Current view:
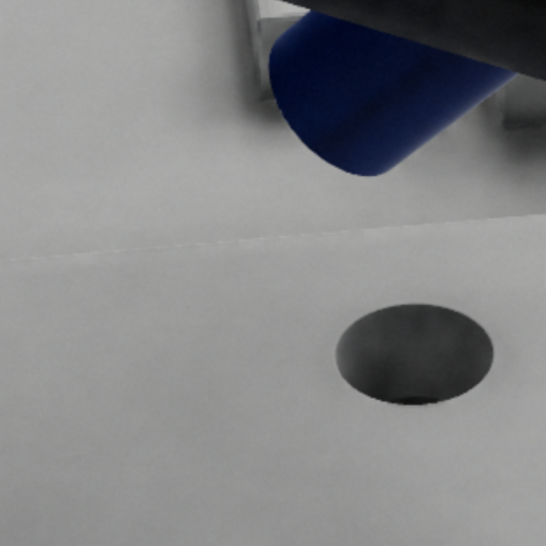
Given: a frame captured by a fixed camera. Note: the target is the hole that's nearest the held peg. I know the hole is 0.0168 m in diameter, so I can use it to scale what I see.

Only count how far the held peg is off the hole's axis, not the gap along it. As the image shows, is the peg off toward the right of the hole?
No

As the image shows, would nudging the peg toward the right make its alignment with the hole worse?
No

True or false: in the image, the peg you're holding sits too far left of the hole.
True

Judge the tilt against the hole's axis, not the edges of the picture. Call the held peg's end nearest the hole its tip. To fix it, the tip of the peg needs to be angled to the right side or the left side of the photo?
It needs to be angled to the right side.

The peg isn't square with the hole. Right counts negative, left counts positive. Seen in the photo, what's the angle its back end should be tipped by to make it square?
40.2°

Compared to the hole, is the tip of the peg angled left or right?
Left.

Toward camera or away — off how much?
7.7 mm toward the camera.

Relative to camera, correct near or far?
Far

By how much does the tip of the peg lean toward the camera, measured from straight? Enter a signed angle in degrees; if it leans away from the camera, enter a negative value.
-17.2°
